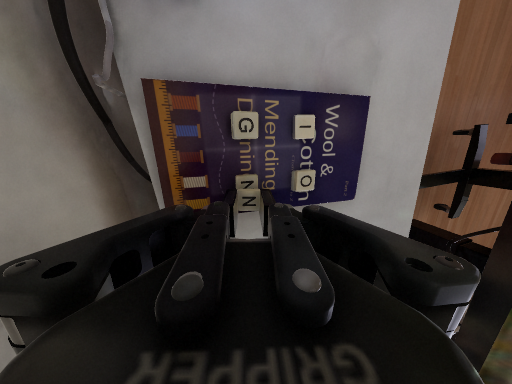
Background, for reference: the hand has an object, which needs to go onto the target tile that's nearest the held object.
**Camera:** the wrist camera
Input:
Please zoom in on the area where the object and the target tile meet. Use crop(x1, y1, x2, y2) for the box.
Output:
crop(170, 140, 270, 240)
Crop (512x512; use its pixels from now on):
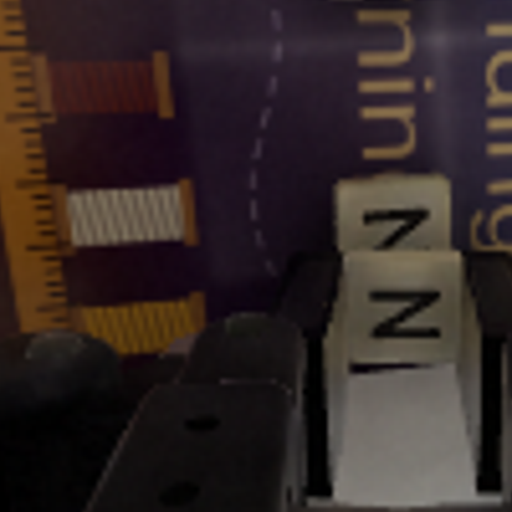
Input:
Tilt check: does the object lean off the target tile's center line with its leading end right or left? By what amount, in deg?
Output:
Can't tell exactly from this view: somewhere between 12° left and 21° right. I'd look again from closer, or from another side.
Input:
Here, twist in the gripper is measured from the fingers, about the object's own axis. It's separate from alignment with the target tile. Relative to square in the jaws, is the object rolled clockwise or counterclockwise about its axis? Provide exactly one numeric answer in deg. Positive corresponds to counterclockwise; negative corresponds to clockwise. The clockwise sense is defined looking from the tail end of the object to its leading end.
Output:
1
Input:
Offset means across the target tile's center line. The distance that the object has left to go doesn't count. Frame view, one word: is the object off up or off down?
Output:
down
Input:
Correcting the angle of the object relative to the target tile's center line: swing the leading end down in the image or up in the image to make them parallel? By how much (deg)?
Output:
Can't tell exactly from this view: somewhere between 2° up and 32° down. I'd look again from closer, or from another side.
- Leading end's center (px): [404, 301]
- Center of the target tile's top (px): [397, 236]
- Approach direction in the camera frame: [-0.26, -0.27, 0.93]
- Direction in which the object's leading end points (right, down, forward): [-0.05, -0.45, 0.89]
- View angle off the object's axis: 29°
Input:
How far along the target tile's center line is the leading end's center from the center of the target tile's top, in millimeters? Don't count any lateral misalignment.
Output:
Unclear at this size: probably 3 to 18 mm. A closer look would help.
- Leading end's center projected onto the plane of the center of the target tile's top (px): [398, 292]
